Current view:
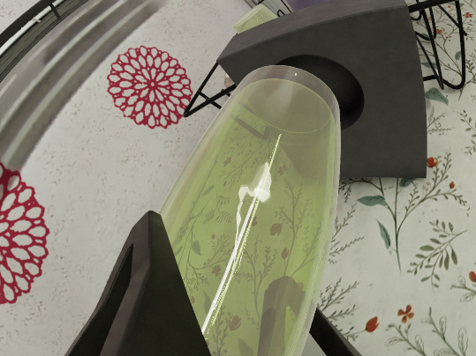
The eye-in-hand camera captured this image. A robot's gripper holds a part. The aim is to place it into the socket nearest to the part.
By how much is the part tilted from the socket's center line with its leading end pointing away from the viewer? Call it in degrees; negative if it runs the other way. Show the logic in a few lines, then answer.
If it were straight, the part would be seen about 43° from end-on
It's seen about 48° from end-on
Its tail end leans 48 - 43 = 5° away from the viewer, so its leading end points toward the viewer
Answer: -5
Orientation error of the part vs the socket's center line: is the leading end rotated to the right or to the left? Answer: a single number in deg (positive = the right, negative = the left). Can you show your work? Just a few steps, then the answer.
Leading end at (288, 103)
50 mm back along its center line: (265, 176)
If it were straight, that would be at (266, 173)
The difference has a component of 0.4 px to the left
At about 2.08 px/mm, that's 0.4 / 2.08 = 0.2 mm
Its tail end leans asin(0.2 / 50) = 0° that way
Answer: 0
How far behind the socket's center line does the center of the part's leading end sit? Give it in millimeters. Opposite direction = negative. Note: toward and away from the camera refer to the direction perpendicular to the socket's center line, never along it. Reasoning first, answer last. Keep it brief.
Leading end at (288, 103), socket at (313, 98)
Gap along the axis ≈ 25.4 mm
Pushed straight in, it lands at (295, 79)
Its miss has a component of 13.7 px toward the viewer
Scale that way ≈ 1.13 px/mm
Offset = 13.7 / 1.13 = 12.1 mm
Answer: -12.1
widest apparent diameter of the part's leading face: 102 px
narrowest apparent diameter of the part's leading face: 67 px
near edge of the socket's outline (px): (324, 57)
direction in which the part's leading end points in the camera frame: [0.35, -0.90, 0.24]
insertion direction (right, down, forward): [0.36, -0.88, 0.31]
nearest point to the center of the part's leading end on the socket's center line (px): (307, 124)
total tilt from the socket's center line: 4°
